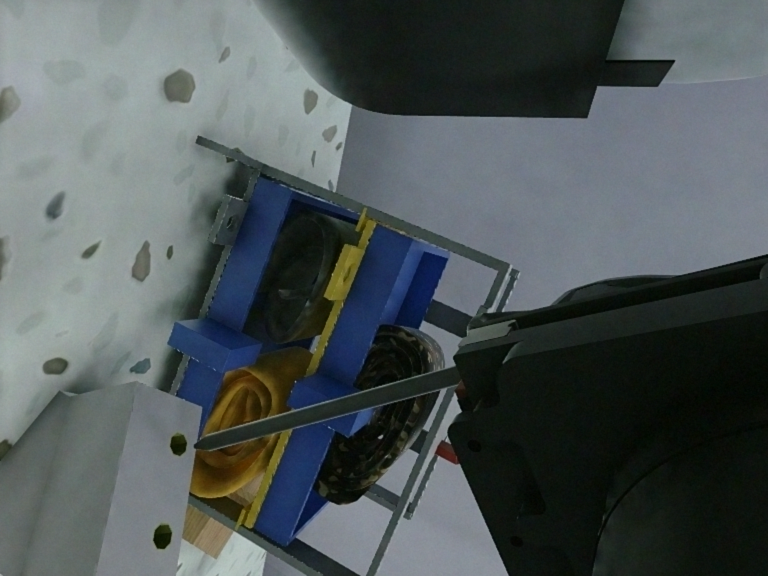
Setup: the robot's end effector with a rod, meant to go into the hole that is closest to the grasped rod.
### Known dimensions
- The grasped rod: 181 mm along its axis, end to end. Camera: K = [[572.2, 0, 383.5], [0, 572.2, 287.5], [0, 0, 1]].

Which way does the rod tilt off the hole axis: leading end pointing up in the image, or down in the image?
Down

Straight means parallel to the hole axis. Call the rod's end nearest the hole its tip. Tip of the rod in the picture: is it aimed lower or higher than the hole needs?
lower

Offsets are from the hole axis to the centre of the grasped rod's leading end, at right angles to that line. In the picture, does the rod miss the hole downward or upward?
It misses downward in the picture.

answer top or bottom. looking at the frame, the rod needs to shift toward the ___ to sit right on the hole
top

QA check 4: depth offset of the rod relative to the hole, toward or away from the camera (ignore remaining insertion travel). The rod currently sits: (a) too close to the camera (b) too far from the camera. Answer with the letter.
a

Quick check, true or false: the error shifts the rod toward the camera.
True

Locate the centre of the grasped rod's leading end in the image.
[194, 446]

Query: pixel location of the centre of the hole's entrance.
[178, 444]

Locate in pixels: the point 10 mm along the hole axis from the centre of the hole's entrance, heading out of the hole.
[196, 441]

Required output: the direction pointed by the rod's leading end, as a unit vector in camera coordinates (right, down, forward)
[-0.87, 0.31, 0.38]

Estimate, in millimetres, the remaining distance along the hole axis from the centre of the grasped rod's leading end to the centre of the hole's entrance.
12.0 mm

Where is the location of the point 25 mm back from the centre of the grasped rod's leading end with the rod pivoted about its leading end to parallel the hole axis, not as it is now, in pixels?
[243, 438]

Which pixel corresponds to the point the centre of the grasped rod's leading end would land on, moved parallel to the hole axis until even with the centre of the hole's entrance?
[173, 450]
